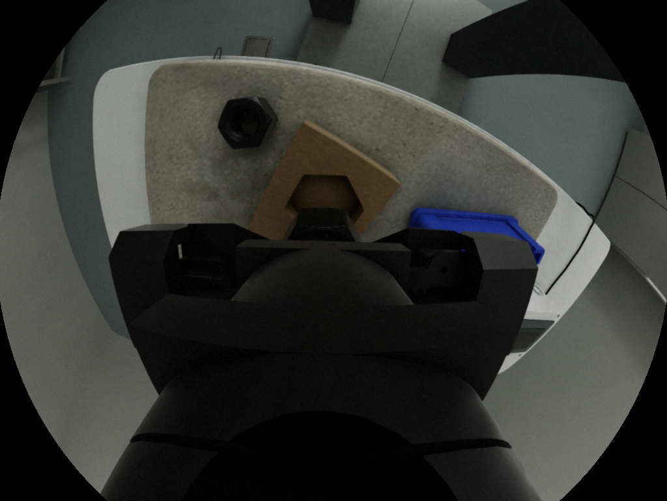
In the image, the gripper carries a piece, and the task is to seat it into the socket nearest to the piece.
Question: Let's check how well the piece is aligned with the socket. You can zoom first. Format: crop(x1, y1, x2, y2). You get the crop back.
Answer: crop(260, 140, 410, 290)
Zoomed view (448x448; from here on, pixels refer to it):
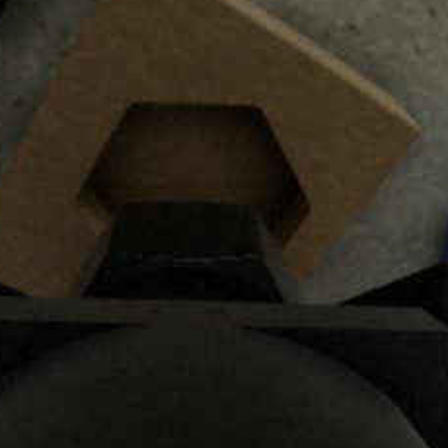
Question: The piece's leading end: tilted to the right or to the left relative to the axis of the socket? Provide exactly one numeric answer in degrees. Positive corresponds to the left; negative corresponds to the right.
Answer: 1.4
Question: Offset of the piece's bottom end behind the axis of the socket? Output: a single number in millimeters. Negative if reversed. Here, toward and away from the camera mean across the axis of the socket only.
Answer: 15.5
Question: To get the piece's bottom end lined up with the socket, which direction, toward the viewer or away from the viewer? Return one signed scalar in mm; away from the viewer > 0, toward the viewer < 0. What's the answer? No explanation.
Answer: -15.5
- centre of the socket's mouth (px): (192, 204)
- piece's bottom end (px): (185, 296)
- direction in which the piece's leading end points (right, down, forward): [-0.02, -0.58, 0.82]
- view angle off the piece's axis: 32.5°
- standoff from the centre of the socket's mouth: 22.4 mm
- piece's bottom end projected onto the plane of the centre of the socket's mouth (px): (189, 254)
